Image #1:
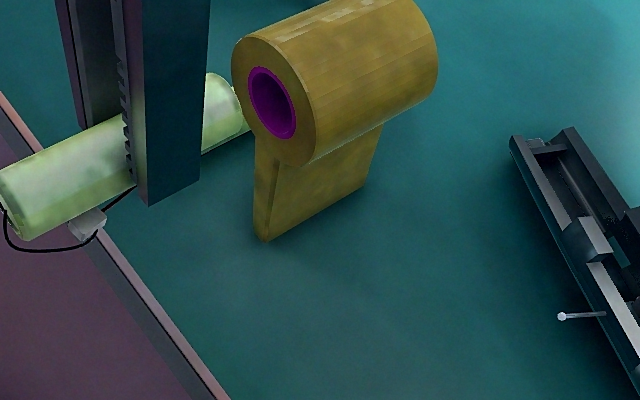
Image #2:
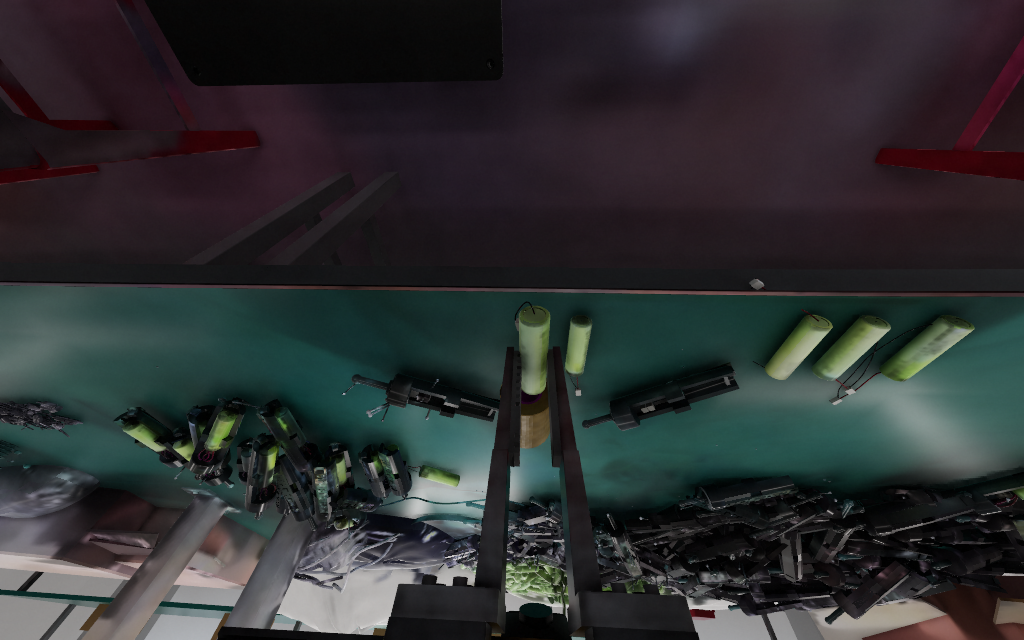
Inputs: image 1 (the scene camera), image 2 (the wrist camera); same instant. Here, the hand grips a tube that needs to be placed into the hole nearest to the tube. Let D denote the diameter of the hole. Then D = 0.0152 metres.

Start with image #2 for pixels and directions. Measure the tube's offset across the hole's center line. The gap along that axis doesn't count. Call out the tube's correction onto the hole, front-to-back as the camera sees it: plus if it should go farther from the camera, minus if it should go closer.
+3.6 mm

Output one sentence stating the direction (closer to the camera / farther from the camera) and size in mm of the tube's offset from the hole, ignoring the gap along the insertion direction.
The tube is 3.6 mm closer to the camera.

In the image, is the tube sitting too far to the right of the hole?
Yes

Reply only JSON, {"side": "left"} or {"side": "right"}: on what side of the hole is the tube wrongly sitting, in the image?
{"side": "right"}

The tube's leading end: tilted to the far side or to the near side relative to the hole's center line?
near side

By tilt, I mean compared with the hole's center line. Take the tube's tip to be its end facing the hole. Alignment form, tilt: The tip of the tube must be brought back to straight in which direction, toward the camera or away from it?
The tip must be brought back 1.6° away from the camera.
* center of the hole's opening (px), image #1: (271, 103)
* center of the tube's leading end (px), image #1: (226, 100)
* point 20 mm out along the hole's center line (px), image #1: (198, 138)
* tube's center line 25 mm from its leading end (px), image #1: (128, 149)
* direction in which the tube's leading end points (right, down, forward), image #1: [0.76, -0.46, 0.45]
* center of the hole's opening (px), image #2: (527, 391)
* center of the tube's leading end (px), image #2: (532, 385)
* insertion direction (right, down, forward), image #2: [0.02, 0.75, 0.66]
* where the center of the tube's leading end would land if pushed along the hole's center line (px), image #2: (532, 396)
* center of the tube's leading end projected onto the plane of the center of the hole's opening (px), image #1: (264, 83)
